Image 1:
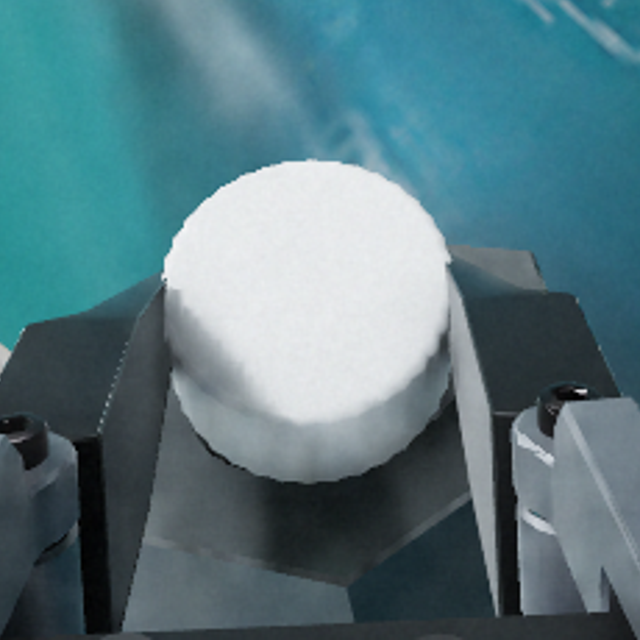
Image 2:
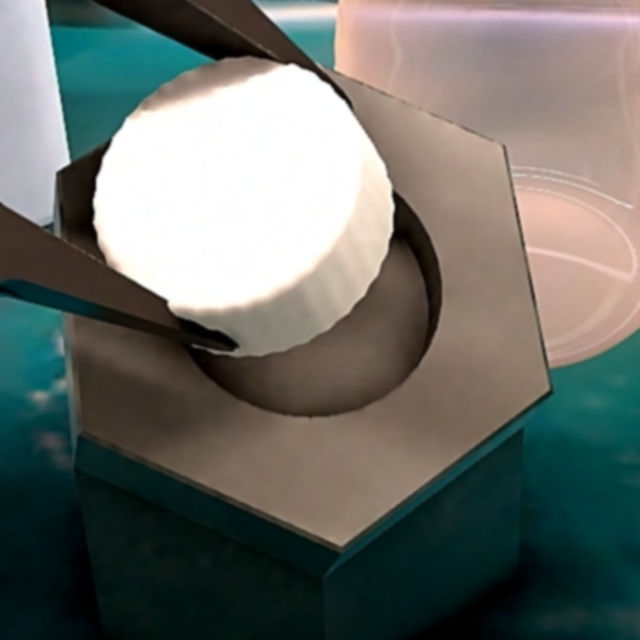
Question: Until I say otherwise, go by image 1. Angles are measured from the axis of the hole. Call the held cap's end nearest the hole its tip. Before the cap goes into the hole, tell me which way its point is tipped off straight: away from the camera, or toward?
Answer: Away
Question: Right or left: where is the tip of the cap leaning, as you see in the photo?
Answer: left
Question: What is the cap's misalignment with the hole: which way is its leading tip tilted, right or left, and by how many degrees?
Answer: Left, 5 degrees
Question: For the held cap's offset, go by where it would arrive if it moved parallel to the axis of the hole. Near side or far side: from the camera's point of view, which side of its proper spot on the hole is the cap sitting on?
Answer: Near side
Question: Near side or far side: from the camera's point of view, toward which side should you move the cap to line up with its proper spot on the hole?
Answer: Far side
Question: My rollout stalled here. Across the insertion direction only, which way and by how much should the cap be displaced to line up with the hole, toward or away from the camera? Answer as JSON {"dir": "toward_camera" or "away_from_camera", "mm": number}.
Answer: {"dir": "away_from_camera", "mm": 7.8}
